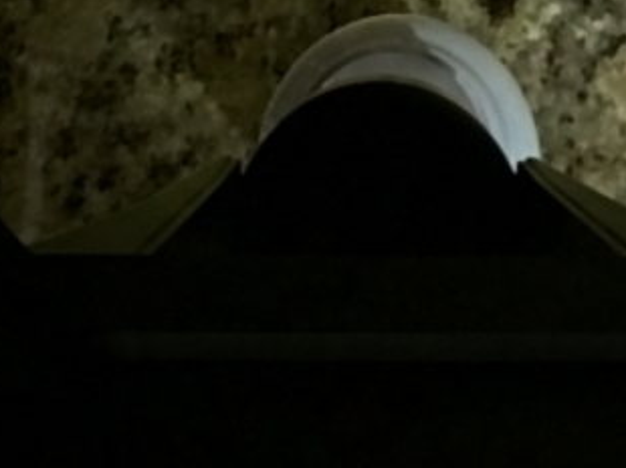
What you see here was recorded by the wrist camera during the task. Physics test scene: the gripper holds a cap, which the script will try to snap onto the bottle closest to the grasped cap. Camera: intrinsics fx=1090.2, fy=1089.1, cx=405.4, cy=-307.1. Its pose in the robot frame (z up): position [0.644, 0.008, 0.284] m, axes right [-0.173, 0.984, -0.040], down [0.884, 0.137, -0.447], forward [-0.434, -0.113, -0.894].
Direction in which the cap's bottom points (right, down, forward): [-0.02, 0.24, 0.97]
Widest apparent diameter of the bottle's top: 220 px
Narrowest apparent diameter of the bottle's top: 201 px
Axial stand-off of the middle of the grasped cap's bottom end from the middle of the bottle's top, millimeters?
Hard to tell from nearly end-on: about 5 to 24 mm. A look from the side would help.
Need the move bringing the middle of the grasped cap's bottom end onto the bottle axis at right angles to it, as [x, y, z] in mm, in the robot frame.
[-9.9, -0.6, 0.0]
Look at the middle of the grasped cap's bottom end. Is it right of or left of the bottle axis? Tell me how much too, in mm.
1.2 mm left
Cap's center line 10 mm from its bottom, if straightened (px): (374, 218)
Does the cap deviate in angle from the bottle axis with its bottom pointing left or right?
Left
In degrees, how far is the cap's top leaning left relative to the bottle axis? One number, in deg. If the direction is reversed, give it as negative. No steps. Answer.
-3
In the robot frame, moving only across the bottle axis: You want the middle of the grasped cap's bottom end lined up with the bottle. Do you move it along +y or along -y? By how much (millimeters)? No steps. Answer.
0.6 mm -y
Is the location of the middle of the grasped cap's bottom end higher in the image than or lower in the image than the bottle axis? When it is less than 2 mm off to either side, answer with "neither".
Lower
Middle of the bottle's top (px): (390, 149)
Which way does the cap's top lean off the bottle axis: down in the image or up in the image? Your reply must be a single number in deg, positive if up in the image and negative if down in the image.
-13
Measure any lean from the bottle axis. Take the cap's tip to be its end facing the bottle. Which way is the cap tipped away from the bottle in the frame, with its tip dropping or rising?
rising
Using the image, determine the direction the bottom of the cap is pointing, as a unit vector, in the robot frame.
[-0.21, -0.09, -0.97]
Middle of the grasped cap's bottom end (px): (379, 219)
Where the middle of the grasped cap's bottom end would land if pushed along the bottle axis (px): (382, 220)
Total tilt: 13°
